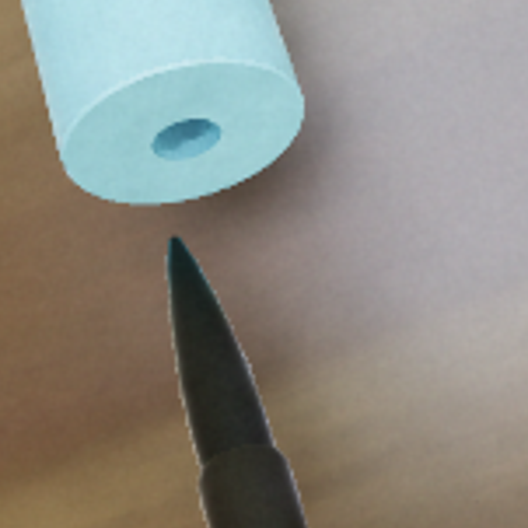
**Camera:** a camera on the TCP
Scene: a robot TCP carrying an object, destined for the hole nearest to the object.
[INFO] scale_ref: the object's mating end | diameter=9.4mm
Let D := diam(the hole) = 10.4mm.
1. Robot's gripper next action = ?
Tilt the object's tail end 13° to the far side, pivoting on its leading end. Shift the object 5.7 mm right and 4.0 mm to the near side. Then push it straight in.
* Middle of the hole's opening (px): [186, 140]
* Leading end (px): [173, 237]
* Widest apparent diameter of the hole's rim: 72 px
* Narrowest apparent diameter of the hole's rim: 38 px
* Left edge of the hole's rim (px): [151, 149]
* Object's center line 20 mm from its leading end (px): [206, 349]
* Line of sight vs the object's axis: 50°
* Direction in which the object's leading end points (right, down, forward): [-0.31, -0.78, 0.54]
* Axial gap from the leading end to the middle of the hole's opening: 12.7 mm
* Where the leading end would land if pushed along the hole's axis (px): [152, 163]
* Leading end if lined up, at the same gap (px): [209, 214]
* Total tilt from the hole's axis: 13°
